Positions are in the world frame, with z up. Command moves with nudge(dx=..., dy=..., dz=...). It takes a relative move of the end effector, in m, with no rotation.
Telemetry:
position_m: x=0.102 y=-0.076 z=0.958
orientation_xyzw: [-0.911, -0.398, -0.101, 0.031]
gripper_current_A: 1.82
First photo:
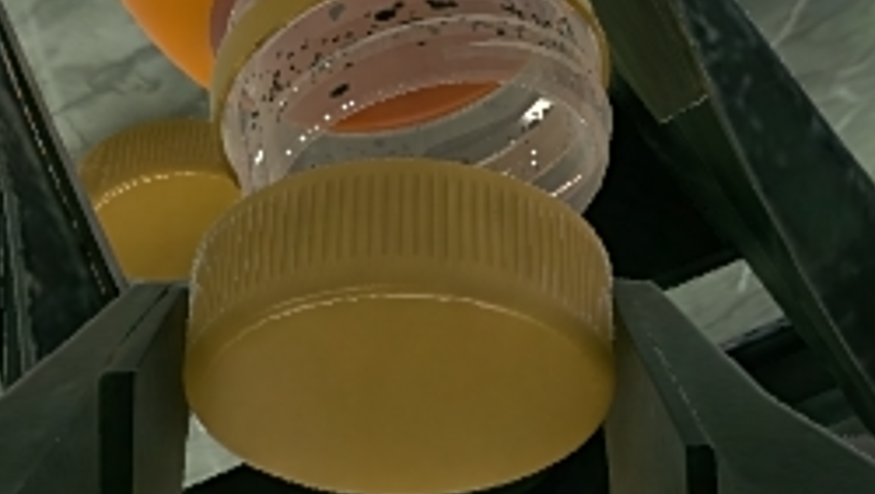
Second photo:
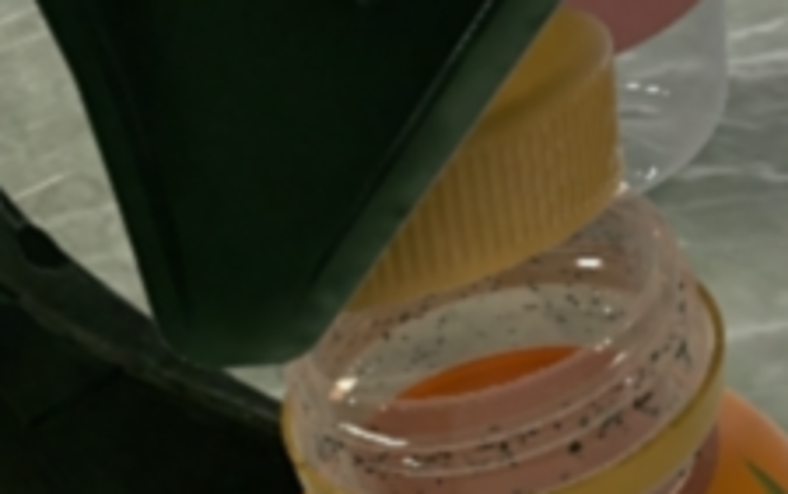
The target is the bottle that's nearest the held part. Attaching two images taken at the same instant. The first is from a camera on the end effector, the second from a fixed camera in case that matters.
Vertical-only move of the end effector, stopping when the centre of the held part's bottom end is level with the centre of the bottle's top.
nudge(dx=0.000, dy=0.000, dz=-0.005)
